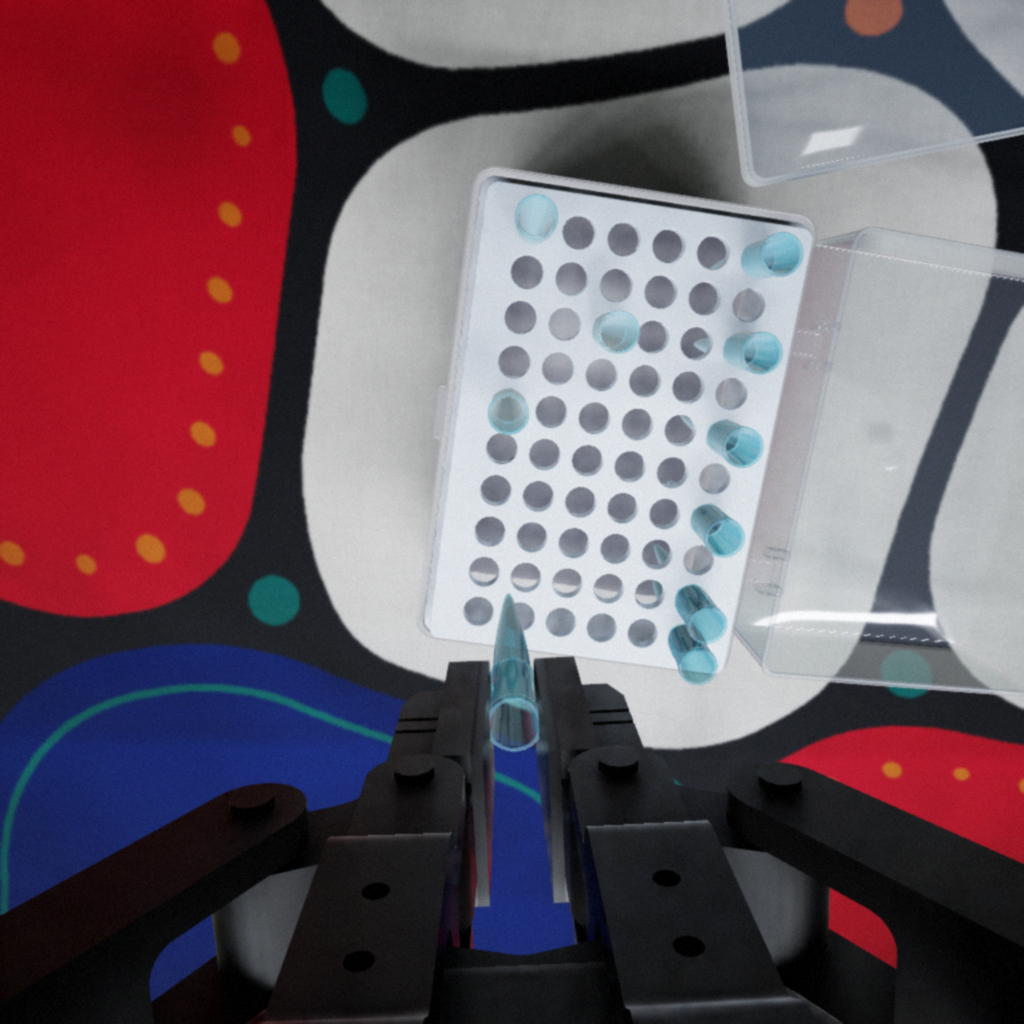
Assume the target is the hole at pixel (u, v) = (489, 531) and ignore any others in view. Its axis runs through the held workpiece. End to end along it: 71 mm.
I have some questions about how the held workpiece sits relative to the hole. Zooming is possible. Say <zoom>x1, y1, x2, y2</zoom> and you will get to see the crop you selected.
<zoom>410, 480, 600, 670</zoom>
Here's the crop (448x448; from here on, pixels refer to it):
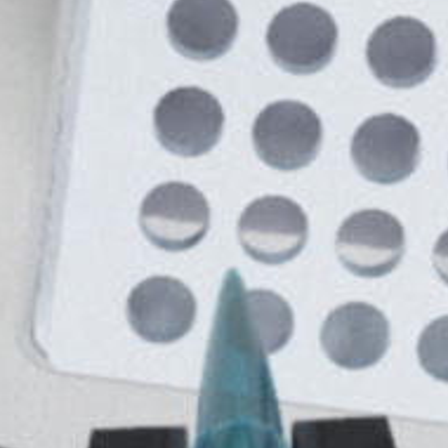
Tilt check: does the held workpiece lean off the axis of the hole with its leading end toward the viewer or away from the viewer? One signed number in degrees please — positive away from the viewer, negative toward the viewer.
2
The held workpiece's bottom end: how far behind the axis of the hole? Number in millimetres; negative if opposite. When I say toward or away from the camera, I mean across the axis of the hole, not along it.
11.4
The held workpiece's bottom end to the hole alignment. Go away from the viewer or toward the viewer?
Toward
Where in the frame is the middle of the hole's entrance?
[188, 121]
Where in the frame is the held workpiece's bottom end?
[232, 274]
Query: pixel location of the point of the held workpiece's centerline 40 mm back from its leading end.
[238, 414]
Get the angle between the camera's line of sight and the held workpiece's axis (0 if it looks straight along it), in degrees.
16 degrees
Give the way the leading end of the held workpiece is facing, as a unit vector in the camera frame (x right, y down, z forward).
[-0.02, -0.19, 0.98]
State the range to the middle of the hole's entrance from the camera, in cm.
22.8 cm
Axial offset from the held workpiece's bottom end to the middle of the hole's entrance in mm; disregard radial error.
Can't tell exactly from nearly end-on: about 4 to 28 mm. A look from the side would help.
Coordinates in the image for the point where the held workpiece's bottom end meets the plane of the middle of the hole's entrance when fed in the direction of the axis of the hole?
[231, 225]
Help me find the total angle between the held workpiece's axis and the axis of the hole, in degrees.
2 degrees
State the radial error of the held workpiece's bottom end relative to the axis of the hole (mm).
12.3 mm
